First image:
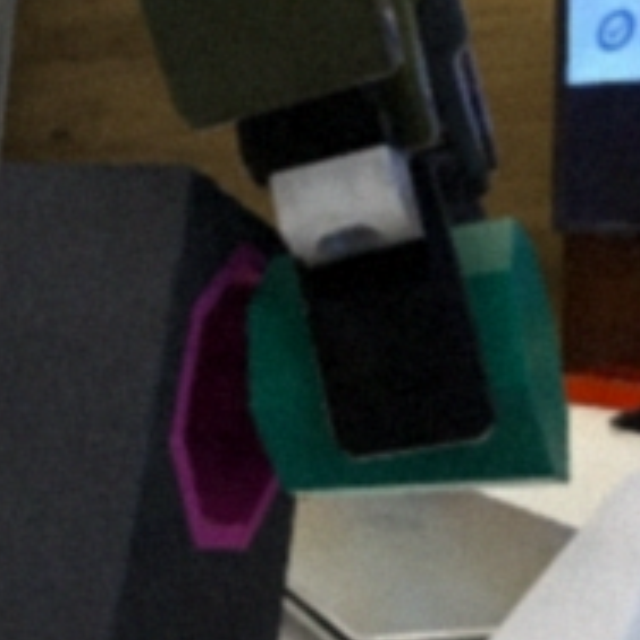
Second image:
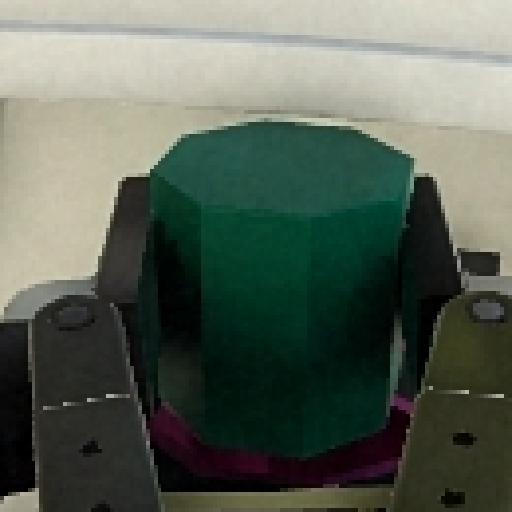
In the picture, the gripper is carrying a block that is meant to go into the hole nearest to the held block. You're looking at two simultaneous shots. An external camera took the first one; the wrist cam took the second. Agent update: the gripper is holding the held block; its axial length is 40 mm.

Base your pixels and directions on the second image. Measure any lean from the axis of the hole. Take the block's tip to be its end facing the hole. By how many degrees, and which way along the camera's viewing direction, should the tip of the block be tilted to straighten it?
11.5° toward the camera
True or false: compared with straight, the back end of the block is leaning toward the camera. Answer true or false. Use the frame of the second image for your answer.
true
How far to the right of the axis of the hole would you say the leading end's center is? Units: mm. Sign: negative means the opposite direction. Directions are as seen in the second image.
-2.0
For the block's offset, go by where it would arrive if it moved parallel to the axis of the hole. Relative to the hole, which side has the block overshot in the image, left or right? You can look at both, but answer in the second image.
Left
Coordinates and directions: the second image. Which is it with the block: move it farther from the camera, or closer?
Move it farther from the camera, 3.9 mm.
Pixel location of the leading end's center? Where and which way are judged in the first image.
(295, 375)
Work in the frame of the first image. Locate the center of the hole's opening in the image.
(245, 395)
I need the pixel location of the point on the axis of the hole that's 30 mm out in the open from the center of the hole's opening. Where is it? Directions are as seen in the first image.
(424, 418)
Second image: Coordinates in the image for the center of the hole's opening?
(291, 423)
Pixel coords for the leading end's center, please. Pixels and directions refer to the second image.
(280, 389)
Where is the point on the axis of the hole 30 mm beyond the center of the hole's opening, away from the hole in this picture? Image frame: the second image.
(296, 252)
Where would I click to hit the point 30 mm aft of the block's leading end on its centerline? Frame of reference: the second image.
(283, 222)
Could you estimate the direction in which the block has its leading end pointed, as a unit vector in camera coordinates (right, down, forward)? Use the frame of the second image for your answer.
[-0.02, 0.86, 0.51]
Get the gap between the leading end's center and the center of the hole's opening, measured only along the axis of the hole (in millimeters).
7.8 mm
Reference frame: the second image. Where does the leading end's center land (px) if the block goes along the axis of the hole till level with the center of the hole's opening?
(279, 432)
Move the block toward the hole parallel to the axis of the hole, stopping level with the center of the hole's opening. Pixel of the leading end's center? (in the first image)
(252, 370)
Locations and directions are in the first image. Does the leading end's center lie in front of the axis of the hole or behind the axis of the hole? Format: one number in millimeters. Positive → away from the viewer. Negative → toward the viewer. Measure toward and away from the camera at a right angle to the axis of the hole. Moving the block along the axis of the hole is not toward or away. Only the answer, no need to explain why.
1.6
